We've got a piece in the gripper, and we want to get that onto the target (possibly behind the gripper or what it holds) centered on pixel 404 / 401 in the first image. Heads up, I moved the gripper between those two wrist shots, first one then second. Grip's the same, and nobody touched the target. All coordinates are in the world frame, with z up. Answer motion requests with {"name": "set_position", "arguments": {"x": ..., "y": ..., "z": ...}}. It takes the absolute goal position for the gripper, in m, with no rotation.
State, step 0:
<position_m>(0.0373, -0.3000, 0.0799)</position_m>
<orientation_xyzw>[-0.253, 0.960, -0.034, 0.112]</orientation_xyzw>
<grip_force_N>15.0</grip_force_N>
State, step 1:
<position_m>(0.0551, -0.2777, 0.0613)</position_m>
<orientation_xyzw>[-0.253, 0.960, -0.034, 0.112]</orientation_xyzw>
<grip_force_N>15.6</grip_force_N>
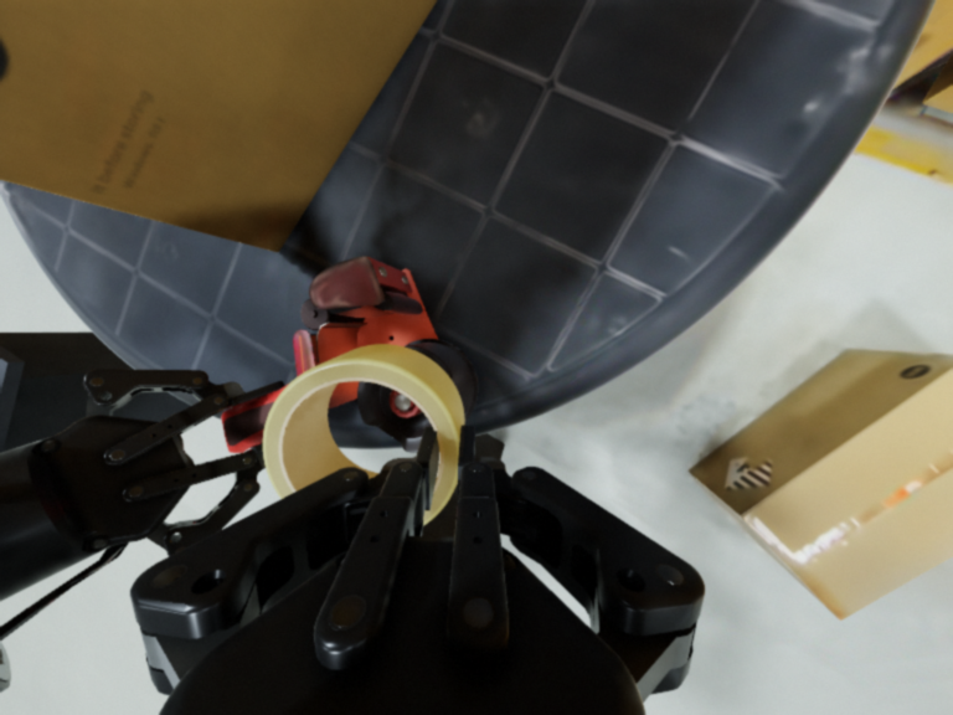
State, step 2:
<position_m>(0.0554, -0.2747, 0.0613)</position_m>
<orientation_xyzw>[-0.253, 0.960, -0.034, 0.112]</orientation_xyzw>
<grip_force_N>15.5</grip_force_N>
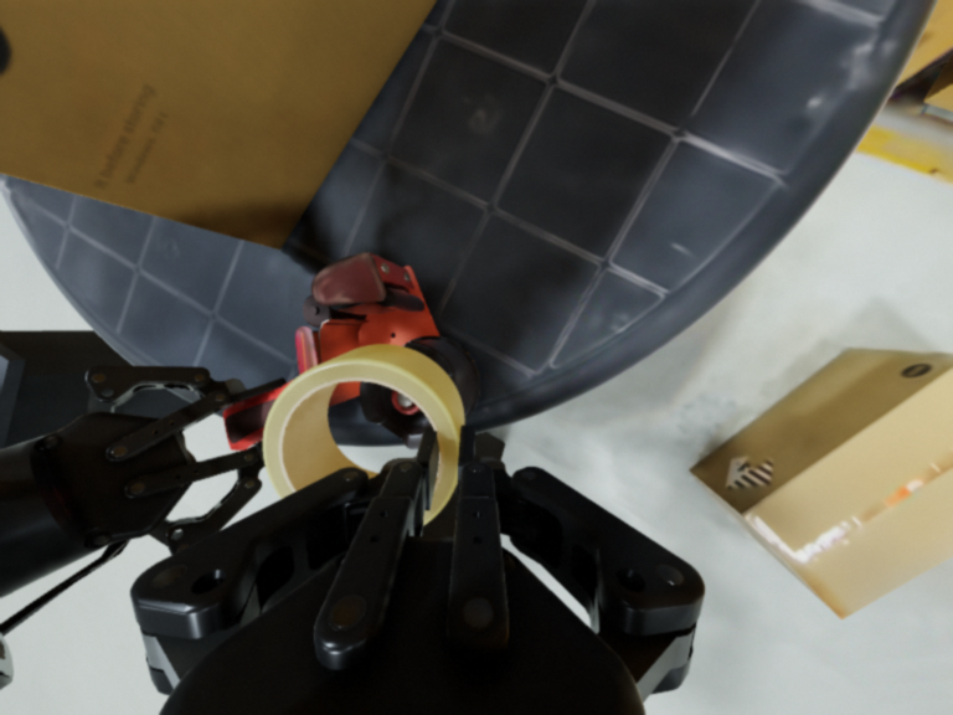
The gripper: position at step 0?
(0.0373, -0.3000, 0.0799)
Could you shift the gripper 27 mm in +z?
{"name": "set_position", "arguments": {"x": 0.0554, "y": -0.2747, "z": 0.0883}}
